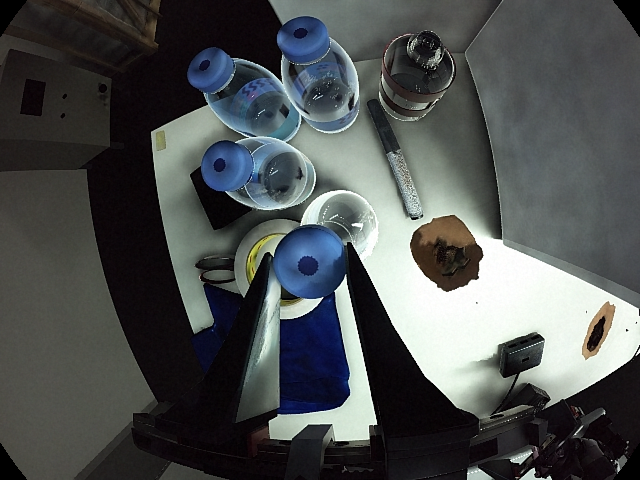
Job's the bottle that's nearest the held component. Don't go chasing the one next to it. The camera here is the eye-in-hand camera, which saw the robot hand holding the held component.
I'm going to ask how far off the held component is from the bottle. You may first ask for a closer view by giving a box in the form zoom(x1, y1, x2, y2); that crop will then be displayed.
zoom(250, 190, 390, 330)
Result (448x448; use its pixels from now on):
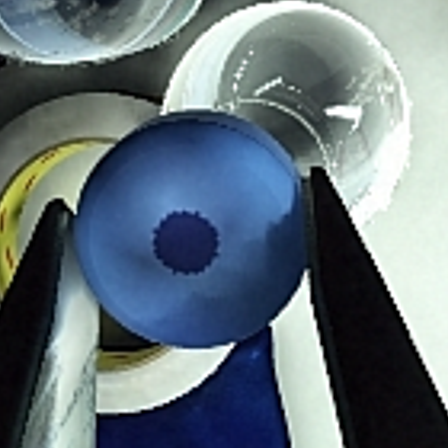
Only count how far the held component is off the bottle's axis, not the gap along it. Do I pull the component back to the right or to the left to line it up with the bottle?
right
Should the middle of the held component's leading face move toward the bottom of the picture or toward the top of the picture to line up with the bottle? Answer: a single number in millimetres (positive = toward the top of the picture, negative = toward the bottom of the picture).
0
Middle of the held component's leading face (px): [199, 217]
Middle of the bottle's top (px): [258, 167]
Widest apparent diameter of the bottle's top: 173 px
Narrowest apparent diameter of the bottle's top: 166 px
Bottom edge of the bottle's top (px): [257, 251]
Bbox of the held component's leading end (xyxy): [92, 108, 310, 319]
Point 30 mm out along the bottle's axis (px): [234, 202]
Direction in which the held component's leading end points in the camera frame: [0.10, -0.20, 0.97]
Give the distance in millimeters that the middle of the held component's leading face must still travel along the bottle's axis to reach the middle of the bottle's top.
Unclear from nearly end-on: about 31 to 48 mm. A look from the side would settle it.
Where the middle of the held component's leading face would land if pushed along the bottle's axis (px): [238, 169]
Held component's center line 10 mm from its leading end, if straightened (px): [185, 235]
